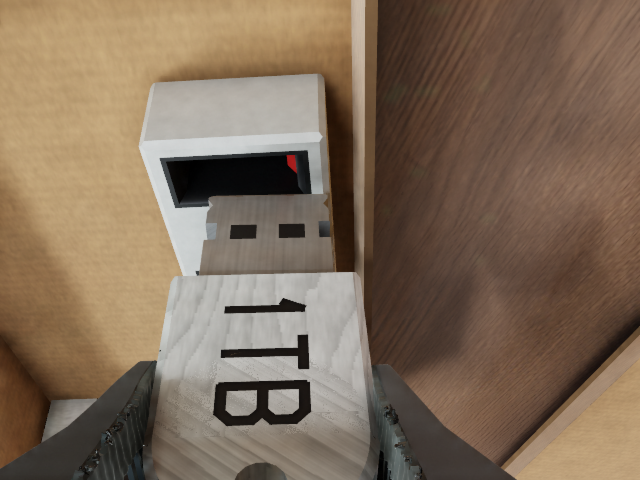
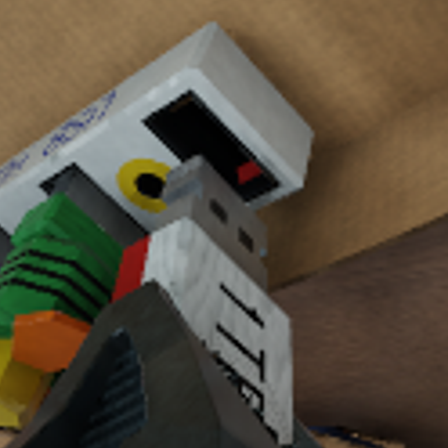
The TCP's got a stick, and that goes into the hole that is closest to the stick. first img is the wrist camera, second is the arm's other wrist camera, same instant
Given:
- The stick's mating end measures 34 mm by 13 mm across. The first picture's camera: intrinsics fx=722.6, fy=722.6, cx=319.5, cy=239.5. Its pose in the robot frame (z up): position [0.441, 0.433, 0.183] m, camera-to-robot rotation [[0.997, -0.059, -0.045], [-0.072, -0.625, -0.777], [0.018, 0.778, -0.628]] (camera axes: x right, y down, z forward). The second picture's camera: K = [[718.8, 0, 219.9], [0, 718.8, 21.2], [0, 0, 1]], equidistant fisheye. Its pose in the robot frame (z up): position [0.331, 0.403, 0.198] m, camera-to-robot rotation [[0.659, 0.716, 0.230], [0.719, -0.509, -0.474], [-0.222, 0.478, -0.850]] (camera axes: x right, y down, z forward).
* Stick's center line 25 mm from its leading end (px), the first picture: [268, 266]
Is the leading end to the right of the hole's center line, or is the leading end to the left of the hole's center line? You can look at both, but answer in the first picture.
Right
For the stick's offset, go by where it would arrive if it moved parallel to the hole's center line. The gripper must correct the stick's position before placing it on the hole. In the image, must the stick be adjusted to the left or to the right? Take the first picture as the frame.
To the left
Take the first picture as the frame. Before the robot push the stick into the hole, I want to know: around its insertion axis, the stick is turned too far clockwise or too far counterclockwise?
Too far clockwise
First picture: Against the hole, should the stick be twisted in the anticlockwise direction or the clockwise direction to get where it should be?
anticlockwise
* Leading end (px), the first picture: [269, 209]
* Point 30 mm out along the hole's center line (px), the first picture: [232, 260]
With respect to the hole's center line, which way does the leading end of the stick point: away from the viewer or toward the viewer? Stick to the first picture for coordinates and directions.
Away
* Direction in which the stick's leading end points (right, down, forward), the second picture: [0.05, -0.40, 0.92]
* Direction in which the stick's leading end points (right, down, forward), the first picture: [-0.04, -0.64, 0.77]
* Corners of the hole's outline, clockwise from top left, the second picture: [149, 122], [191, 96], [274, 183], [231, 204]
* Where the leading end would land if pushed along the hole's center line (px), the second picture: [224, 176]
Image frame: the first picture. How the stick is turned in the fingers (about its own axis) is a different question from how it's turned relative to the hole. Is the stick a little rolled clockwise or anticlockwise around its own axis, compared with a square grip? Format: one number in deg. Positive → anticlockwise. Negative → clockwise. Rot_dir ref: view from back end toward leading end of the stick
0
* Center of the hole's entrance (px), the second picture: [212, 153]
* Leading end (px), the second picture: [217, 197]
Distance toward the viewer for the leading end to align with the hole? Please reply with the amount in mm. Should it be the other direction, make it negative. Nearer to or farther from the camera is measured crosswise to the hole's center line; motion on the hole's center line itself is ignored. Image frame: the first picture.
+1
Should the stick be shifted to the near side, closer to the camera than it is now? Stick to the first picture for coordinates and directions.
Yes
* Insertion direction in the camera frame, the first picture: [-0.02, -0.78, 0.63]
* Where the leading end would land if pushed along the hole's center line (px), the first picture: [270, 185]
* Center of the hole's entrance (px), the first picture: [238, 180]
